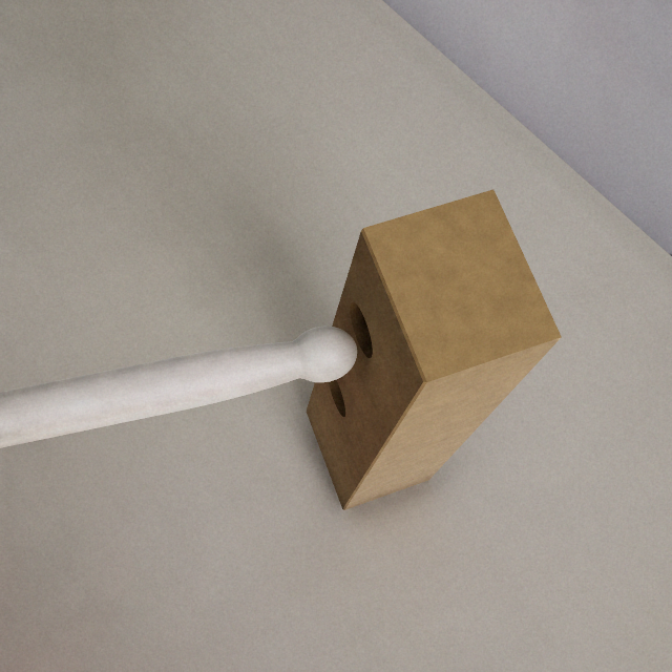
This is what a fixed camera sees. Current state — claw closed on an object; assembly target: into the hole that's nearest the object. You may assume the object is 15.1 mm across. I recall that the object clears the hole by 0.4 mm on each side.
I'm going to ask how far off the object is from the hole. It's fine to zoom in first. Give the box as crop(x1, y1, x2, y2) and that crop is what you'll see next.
crop(170, 250, 440, 520)
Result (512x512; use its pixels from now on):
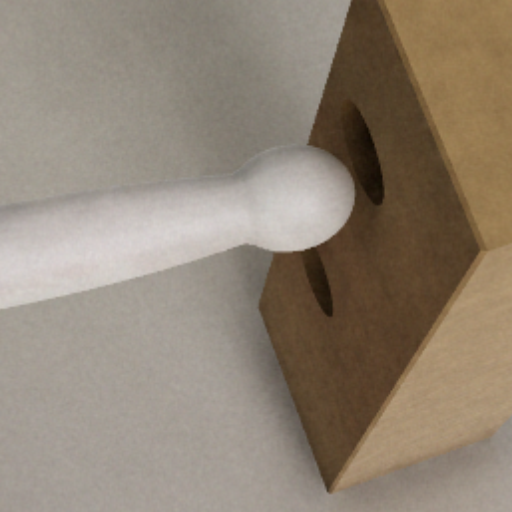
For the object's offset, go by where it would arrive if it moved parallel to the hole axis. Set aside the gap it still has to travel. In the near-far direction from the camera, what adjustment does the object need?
Move it nearer the camera.
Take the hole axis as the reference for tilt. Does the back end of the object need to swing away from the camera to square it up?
No
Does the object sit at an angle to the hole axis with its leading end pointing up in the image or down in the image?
Down
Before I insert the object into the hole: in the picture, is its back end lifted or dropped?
Lifted
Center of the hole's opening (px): (362, 152)
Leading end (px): (353, 185)
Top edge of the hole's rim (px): (344, 98)
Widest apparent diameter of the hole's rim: 112 px
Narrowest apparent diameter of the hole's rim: 27 px
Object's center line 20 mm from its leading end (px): (217, 212)
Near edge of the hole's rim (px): (375, 147)
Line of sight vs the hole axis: 76 degrees
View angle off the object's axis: 80 degrees
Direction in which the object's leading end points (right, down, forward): [0.97, -0.19, 0.15]
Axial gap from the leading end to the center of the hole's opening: 1.8 mm
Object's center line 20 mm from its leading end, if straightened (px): (222, 227)
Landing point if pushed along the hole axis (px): (365, 181)
